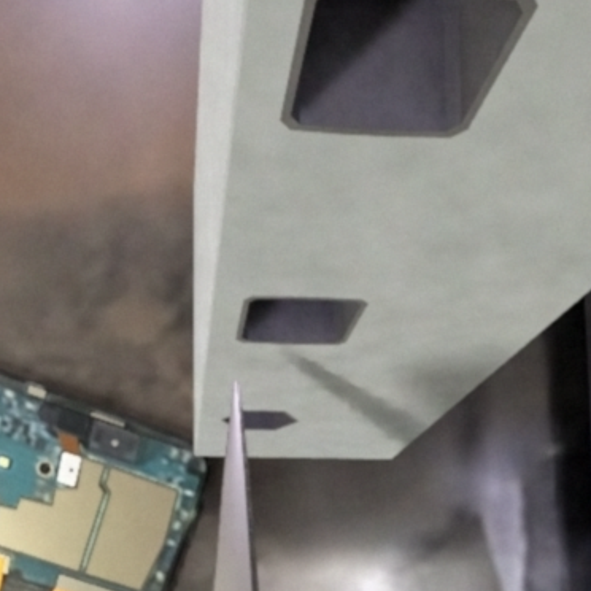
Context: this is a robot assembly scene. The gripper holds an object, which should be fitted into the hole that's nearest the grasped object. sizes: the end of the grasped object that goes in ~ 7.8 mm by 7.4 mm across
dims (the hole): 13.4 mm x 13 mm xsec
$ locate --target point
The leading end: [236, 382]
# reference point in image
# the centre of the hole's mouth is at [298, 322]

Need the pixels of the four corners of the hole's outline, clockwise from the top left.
[250, 297], [363, 301], [339, 343], [240, 341]

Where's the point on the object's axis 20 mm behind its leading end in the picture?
[236, 539]

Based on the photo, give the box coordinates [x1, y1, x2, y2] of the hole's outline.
[240, 297, 363, 343]

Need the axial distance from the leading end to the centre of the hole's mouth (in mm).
7.2 mm

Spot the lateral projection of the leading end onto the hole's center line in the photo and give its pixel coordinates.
[298, 378]

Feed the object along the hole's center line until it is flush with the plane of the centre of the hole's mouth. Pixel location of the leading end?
[236, 326]

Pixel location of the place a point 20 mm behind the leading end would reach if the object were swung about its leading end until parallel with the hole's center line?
[237, 538]

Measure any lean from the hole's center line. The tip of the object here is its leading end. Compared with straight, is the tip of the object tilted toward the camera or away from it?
The tip is tilted 13° toward the camera.

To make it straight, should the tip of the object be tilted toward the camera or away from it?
The tip should be tilted 13° away from the camera.

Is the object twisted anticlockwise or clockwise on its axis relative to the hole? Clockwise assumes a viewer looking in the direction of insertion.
Anticlockwise

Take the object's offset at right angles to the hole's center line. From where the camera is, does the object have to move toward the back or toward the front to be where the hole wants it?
front

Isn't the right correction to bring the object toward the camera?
Yes
